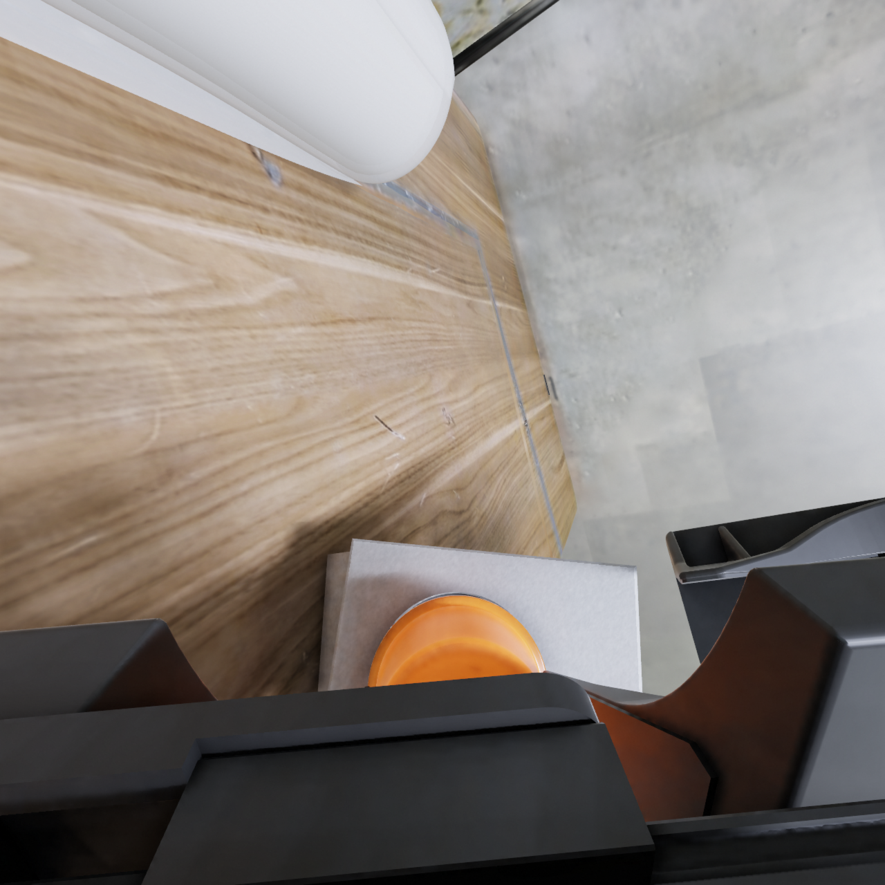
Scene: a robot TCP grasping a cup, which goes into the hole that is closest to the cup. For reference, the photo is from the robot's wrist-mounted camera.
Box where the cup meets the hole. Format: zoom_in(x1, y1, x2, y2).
zoom_in(270, 460, 650, 840)
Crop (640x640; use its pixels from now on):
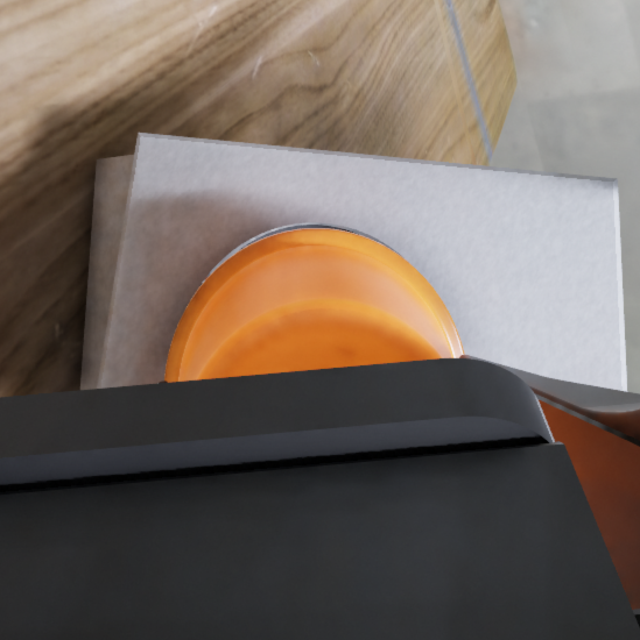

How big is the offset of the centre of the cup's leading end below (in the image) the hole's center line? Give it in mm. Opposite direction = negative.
-0.3

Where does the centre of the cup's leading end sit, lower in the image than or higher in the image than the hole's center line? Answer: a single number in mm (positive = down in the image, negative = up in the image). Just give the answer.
-0.3

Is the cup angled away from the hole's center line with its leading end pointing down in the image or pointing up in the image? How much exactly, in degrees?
Up, 8 degrees

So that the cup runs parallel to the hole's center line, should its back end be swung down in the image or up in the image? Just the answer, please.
Up

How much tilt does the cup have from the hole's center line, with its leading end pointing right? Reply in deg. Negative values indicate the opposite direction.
-1

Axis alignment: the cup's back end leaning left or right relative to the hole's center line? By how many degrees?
Right, 1 degree

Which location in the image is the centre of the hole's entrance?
[315, 374]

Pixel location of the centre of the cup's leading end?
[316, 385]

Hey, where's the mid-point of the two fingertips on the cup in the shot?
[310, 390]

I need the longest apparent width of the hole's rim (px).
323 px

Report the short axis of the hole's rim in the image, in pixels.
288 px

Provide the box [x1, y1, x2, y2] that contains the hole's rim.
[171, 222, 459, 546]

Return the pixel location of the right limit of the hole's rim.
[459, 374]

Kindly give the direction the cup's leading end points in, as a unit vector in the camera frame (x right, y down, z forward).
[-0.01, 0.20, 0.98]

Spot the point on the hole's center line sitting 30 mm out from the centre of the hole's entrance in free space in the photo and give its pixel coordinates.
[318, 400]

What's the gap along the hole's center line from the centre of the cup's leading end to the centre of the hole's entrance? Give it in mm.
Hard to tell from nearly end-on: roughly 12 to 33 mm. A look from the side would help.

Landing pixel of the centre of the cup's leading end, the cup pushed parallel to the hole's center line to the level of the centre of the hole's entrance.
[314, 372]
